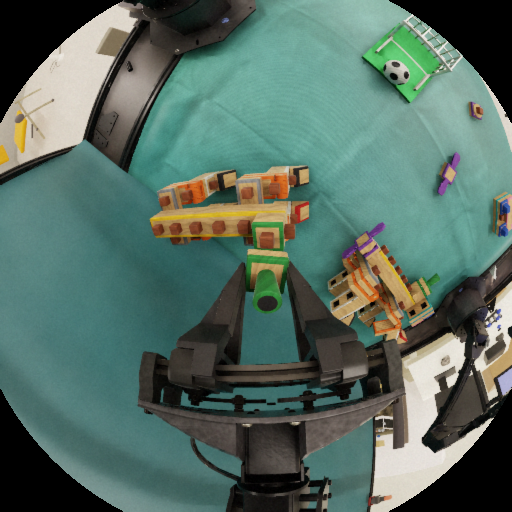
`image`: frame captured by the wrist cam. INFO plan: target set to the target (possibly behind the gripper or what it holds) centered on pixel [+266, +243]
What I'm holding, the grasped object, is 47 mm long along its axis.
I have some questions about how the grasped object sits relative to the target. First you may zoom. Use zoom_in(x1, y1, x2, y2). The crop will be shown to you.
zoom_in(200, 200, 320, 320)
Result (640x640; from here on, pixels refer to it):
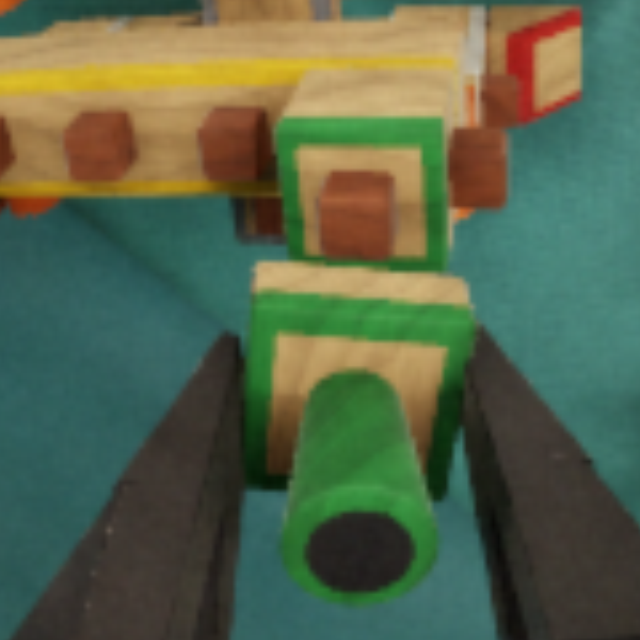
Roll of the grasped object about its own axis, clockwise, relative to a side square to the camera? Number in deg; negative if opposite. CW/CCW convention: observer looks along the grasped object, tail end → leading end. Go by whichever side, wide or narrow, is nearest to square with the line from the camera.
8.5
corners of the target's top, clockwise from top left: (314, 201), (385, 201), (389, 263), (321, 262)
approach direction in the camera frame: [0.20, -0.55, 0.81]
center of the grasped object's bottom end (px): (350, 357)
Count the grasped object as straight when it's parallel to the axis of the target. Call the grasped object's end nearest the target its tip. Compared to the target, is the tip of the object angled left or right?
Left.
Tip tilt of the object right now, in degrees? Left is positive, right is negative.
+8.5°
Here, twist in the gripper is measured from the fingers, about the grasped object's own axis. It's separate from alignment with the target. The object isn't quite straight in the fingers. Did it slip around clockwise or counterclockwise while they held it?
It slipped around clockwise, 9.2 degrees.
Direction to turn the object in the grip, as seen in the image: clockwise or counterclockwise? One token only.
counterclockwise
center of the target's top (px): (352, 232)
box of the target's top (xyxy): [314, 201, 389, 263]
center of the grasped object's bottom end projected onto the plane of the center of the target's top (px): (379, 249)
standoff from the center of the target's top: 32.9 mm
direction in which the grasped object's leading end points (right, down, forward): [0.02, -0.44, 0.90]
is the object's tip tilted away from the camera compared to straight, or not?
yes
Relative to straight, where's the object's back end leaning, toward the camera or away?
It's leaning toward the camera.
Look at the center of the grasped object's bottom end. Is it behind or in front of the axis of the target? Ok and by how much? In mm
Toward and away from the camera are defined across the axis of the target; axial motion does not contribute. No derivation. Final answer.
behind, 1.9 mm
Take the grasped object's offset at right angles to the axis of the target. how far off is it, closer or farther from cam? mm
farther, 1.9 mm
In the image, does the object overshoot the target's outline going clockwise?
Yes.
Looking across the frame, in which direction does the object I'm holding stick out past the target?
To the right.
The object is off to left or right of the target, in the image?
Right
